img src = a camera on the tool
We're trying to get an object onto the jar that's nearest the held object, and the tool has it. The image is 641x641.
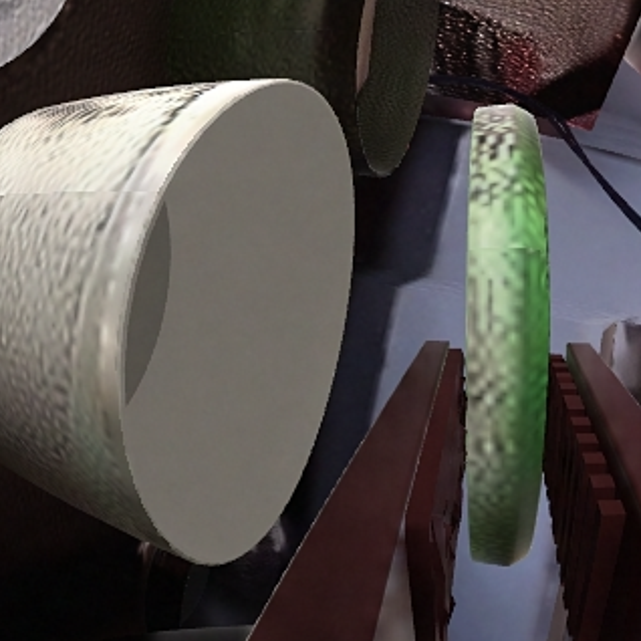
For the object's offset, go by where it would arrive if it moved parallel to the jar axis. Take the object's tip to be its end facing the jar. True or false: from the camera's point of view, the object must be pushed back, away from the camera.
False
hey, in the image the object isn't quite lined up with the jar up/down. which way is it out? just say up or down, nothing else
up
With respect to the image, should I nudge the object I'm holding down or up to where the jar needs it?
down
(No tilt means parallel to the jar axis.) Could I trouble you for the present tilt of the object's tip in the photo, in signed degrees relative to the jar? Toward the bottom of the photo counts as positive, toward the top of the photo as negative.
+10°
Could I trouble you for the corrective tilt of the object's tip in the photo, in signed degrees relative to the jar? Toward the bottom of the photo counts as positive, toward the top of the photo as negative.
-10°
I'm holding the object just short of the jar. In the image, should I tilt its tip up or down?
Up
